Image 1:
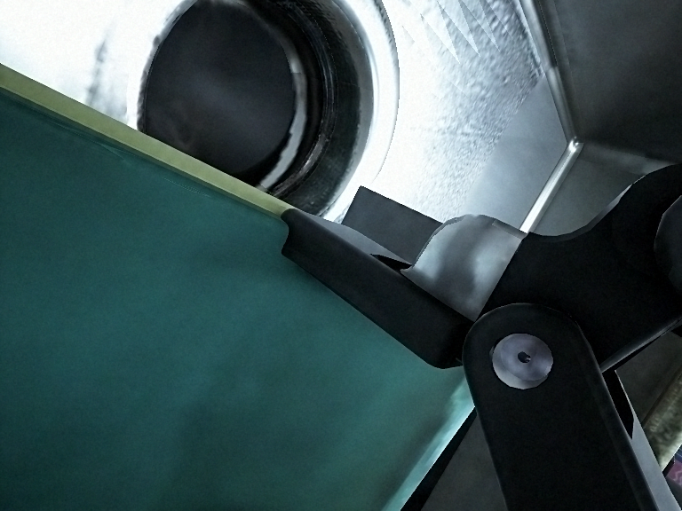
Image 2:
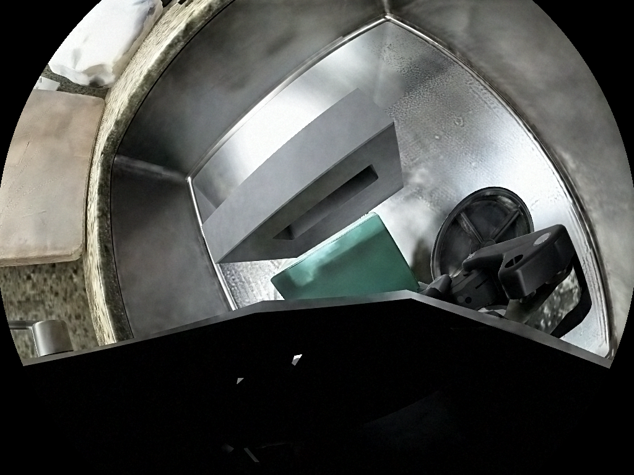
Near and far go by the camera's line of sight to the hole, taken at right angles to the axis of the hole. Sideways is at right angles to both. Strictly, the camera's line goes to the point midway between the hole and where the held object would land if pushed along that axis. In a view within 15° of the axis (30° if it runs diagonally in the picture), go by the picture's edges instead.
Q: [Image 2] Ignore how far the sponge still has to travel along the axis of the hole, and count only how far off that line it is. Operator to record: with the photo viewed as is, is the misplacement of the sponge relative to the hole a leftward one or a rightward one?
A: Leftward

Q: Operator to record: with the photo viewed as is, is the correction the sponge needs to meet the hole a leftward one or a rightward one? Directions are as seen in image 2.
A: Rightward

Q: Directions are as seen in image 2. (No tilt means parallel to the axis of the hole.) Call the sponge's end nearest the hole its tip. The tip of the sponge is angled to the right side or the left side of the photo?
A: It is angled to the left side.

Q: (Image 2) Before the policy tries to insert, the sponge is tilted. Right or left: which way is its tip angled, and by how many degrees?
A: Left, 3 degrees

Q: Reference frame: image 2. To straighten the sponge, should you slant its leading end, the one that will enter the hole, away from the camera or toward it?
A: away
